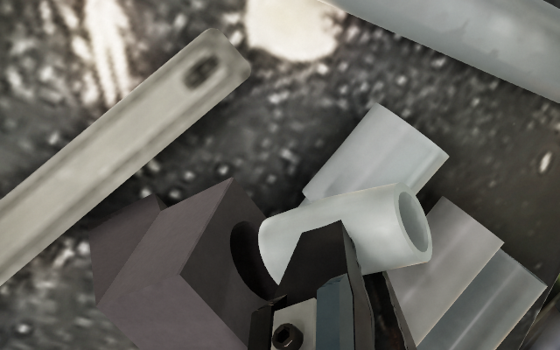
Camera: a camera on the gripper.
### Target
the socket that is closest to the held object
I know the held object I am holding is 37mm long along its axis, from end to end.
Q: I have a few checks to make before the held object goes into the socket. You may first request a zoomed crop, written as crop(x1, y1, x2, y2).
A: crop(180, 40, 490, 350)
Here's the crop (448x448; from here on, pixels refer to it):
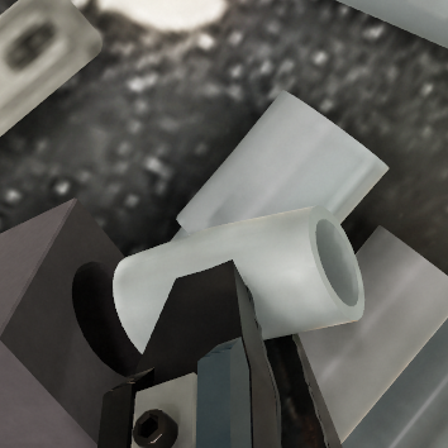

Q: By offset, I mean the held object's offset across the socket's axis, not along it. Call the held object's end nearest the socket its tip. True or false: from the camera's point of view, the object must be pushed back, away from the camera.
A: False

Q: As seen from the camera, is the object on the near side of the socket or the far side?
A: far

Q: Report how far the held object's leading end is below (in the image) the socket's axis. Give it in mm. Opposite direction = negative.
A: 0.6

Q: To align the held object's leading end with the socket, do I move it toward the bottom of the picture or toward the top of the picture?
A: Up

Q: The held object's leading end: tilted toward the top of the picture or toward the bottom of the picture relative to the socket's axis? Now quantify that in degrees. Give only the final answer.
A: 4.5° up
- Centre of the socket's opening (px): (114, 319)
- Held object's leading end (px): (149, 310)
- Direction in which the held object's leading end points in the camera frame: [-0.79, 0.28, 0.55]
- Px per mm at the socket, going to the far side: 3.3
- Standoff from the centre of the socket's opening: 6.6 mm
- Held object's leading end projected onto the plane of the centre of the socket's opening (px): (121, 321)
